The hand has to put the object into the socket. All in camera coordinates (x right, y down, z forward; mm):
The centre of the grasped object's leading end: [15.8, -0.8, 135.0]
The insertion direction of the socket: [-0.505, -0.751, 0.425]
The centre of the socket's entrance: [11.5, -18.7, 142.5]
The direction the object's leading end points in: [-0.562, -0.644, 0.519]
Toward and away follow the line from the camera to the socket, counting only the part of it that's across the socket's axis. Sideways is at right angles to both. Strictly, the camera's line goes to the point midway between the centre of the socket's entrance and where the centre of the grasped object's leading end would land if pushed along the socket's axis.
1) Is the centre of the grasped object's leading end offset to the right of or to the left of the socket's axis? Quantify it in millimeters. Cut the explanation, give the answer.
left, 6.4 mm
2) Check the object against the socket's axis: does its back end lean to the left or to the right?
right
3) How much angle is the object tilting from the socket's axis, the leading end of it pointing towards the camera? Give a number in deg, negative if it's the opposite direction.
-5
